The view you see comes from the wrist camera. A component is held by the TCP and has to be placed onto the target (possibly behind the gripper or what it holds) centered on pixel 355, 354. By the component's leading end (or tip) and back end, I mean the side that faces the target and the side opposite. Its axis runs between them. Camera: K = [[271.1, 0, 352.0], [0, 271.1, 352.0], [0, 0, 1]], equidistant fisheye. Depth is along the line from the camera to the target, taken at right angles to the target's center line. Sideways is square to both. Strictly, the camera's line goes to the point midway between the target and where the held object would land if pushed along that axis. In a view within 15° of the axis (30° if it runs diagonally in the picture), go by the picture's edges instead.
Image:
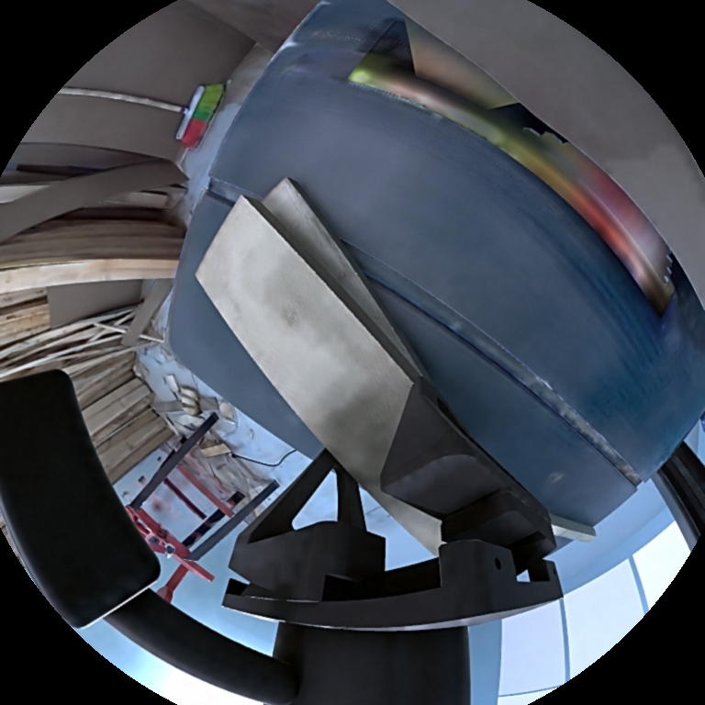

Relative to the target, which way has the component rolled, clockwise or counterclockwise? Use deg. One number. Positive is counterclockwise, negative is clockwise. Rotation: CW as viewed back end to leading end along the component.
12
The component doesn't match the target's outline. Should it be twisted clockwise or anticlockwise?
clockwise
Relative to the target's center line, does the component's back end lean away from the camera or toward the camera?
Toward
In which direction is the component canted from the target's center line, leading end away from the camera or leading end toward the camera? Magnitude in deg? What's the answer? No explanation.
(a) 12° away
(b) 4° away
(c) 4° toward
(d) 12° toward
b
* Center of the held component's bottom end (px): [356, 386]
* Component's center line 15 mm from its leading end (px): [345, 396]
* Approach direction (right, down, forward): [0.25, -0.36, 0.90]
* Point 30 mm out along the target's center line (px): [342, 373]
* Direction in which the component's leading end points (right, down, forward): [0.36, -0.22, 0.91]
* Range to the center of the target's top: 17.7 cm
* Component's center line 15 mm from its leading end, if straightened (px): [349, 401]
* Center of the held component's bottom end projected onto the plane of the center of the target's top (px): [369, 359]
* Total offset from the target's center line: 10.3 mm
